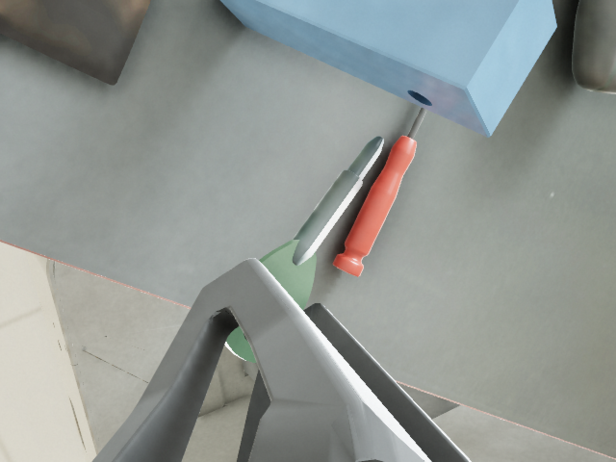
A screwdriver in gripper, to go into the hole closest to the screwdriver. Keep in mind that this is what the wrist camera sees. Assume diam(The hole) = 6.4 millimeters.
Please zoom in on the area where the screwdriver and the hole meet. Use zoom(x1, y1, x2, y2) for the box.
zoom(300, 60, 500, 260)
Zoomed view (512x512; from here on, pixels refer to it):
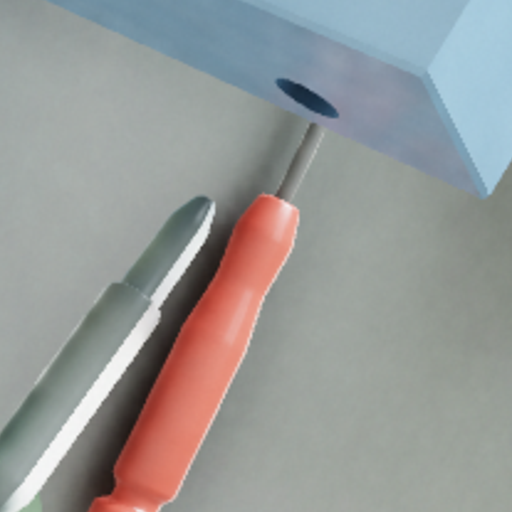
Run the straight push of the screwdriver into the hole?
No. Tilt the screwdriver's back end 4° to the right and 18° away from the viewer, pivoting on its leading end. Move the screwdriver 2.9 mm to the right and 6.5 mm toward the viewer. Then guide it straight in.
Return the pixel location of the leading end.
[207, 200]
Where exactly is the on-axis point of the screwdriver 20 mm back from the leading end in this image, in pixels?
[87, 363]
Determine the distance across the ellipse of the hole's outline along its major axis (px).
73
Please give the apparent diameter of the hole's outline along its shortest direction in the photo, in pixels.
17
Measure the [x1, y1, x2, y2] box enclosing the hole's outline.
[275, 78, 339, 118]
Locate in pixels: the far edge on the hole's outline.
[302, 105]
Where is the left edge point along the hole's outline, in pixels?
[275, 79]
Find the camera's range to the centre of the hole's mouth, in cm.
17.3 cm
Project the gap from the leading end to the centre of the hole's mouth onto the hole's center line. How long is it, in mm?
11.3 mm
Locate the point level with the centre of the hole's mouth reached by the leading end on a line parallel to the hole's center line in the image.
[271, 96]
